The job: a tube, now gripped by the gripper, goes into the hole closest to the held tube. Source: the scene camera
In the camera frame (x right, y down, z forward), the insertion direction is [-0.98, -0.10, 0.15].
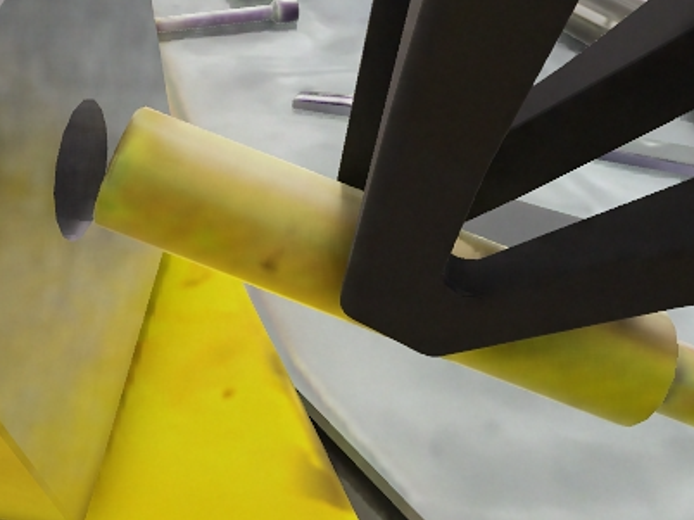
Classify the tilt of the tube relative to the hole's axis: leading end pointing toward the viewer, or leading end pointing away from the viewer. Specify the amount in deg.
toward, 11°
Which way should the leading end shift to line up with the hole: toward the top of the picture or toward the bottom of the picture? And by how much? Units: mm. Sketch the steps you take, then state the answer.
Leading end at [116, 163], hole at [83, 169]
Gap along the axis ≈ 4.0 mm
Pushed straight in, it lands at [88, 160]
Its miss has a component of 9.7 px toward the top of the picture
Scale that way ≈ 7.38 px/mm
Offset = 9.7 / 7.38 = 1.3 mm
Answer: down, 1.3 mm
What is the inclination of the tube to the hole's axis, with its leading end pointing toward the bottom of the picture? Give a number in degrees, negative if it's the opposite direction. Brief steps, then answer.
Leading end at [116, 163]
50 mm back along its center line: [456, 295]
If it were straight, that would be at [496, 208]
The difference has a component of 95.1 px toward the bottom of the picture
At about 7.63 px/mm, that's 95.1 / 7.63 = 12.5 mm
Its back end leans asin(12.5 / 50) = 14° that way, so its leading end points toward the top of the picture
Answer: -14
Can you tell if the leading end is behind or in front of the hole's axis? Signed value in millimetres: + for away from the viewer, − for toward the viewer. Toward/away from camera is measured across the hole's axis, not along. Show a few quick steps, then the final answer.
Leading end at [116, 163], hole at [83, 169]
Gap along the axis ≈ 4.0 mm
Pushed straight in, it lands at [88, 160]
Its miss has a component of 4.3 px away from the viewer
Scale that way ≈ 2.55 px/mm
Offset = 4.3 / 2.55 = 1.7 mm
Answer: +1.7
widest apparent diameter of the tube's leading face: 129 px
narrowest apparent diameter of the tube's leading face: 15 px
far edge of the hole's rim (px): [106, 172]
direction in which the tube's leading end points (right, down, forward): [-0.93, -0.36, -0.02]
